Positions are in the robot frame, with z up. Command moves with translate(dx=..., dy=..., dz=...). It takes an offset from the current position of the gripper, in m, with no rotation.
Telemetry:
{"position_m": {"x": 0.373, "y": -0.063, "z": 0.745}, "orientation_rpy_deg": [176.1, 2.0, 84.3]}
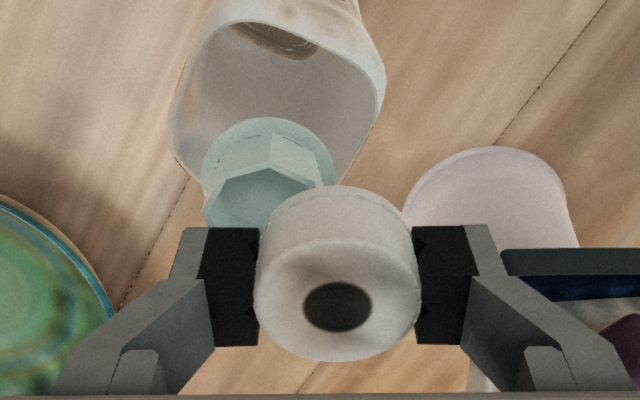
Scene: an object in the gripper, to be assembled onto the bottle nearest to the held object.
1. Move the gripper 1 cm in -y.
translate(dx=0.000, dy=-0.010, dz=0.000)

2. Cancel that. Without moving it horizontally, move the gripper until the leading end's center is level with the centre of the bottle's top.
translate(dx=0.000, dy=0.000, dz=-0.004)
